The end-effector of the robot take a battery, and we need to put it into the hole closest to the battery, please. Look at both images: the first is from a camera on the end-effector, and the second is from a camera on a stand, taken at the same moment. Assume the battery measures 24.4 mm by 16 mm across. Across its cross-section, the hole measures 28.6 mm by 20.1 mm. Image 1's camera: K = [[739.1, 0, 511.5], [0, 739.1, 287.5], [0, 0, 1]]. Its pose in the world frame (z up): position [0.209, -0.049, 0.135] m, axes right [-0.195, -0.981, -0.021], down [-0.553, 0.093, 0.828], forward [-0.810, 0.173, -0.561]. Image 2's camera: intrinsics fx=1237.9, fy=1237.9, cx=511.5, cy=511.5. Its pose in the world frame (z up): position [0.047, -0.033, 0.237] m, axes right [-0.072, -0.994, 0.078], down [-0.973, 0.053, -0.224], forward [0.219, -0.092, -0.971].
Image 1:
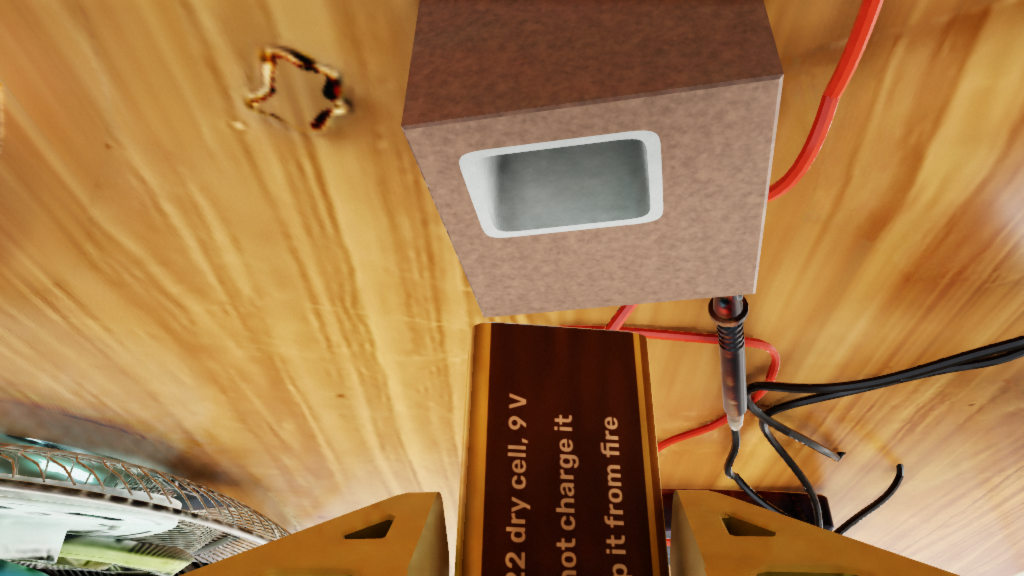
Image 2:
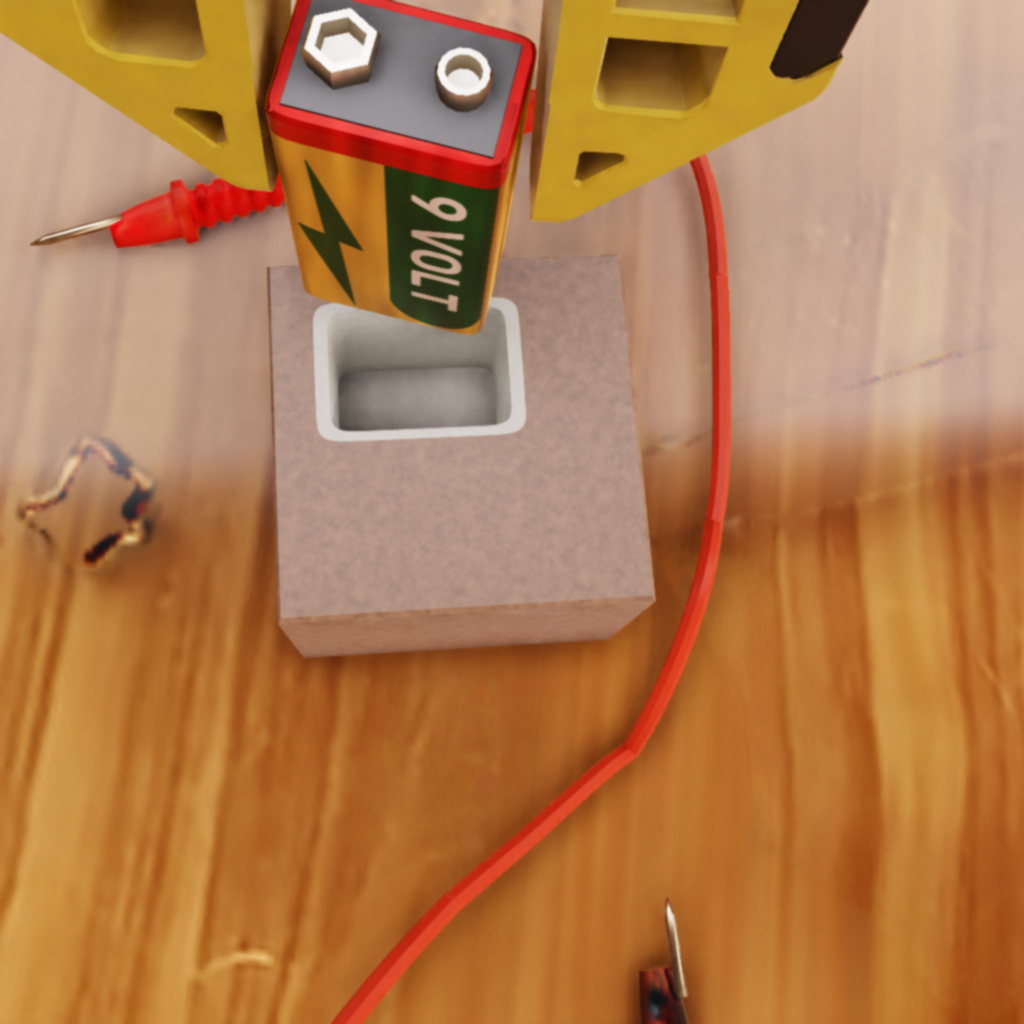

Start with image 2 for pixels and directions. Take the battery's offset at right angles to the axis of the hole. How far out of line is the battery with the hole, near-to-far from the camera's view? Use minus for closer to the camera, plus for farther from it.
+3 mm
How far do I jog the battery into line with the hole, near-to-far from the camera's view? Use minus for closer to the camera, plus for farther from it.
-3 mm
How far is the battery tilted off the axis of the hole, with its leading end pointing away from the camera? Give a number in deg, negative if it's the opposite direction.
1
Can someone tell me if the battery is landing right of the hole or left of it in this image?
It's landing left of it.
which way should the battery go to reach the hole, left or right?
right
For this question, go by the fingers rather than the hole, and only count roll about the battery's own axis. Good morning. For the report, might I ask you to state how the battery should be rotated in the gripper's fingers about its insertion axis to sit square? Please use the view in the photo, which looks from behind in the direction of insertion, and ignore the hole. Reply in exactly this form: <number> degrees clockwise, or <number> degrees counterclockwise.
10 degrees counterclockwise
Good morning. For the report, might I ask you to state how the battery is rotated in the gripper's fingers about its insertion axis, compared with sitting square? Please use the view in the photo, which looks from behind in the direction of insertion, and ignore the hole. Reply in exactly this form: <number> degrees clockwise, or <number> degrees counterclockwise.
10 degrees clockwise
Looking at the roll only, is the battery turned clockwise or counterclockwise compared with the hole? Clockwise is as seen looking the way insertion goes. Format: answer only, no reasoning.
Clockwise
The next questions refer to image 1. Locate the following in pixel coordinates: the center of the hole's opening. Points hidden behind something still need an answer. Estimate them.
(564, 189)
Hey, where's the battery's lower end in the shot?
(553, 351)
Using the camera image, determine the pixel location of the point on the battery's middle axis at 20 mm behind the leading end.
(555, 487)
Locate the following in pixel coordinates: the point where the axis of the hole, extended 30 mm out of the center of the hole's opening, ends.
(568, 340)
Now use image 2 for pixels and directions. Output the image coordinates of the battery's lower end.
(405, 264)
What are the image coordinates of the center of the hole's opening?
(419, 368)
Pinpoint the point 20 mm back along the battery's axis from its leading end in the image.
(404, 194)
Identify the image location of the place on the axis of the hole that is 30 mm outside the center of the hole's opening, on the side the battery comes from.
(420, 293)
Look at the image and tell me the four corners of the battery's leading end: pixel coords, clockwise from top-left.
(331, 188), (507, 232), (480, 341), (299, 296)
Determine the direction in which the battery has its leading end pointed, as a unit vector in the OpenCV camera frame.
[-0.08, 0.21, 0.97]
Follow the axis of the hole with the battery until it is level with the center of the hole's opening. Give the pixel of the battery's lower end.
(406, 351)
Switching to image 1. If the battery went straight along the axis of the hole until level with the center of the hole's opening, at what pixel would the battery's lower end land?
(551, 179)
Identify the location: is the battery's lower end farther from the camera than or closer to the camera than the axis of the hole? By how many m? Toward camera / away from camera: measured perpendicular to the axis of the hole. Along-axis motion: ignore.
0.003 m closer
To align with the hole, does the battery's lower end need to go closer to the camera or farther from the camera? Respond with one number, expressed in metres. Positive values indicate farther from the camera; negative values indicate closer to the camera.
0.003
